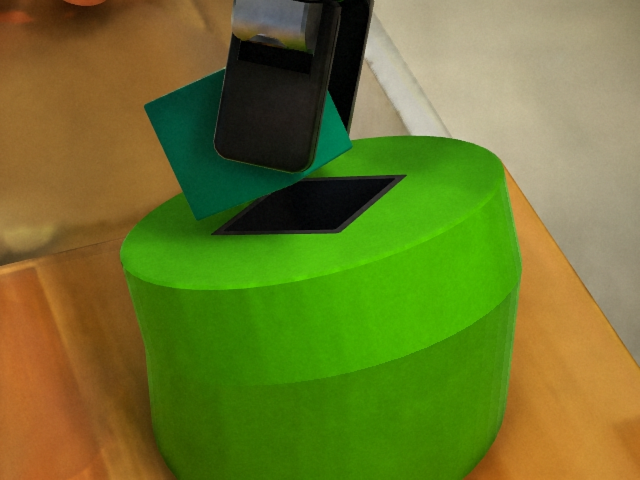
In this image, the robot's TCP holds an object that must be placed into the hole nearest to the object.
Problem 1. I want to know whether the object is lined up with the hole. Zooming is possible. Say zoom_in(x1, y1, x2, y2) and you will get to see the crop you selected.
zoom_in(50, 0, 430, 380)
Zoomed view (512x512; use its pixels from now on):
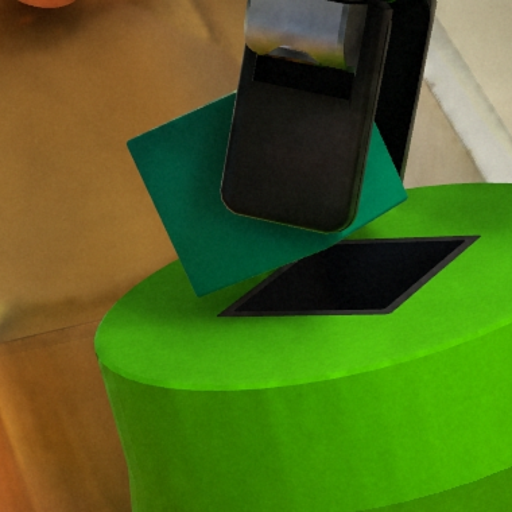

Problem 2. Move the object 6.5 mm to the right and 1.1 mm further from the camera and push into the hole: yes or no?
No. Tilt the object's tail end 11 deg to the right and 13 deg nearer to the camera, pivoting on its leading end. Then make that move, and slide it straight in.

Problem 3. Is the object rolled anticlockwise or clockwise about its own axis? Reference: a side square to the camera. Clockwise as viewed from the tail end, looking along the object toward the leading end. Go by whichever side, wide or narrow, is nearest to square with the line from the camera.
clockwise

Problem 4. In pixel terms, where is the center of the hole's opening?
(350, 275)

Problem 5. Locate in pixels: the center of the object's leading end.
(304, 248)

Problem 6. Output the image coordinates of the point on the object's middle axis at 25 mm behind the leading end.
(243, 114)

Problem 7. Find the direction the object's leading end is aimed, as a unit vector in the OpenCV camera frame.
[0.41, 0.90, 0.12]

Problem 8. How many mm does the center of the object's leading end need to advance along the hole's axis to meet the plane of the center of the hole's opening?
7.1 mm

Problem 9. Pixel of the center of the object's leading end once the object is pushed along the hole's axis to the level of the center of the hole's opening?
(313, 286)

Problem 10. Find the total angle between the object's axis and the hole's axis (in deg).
17 deg
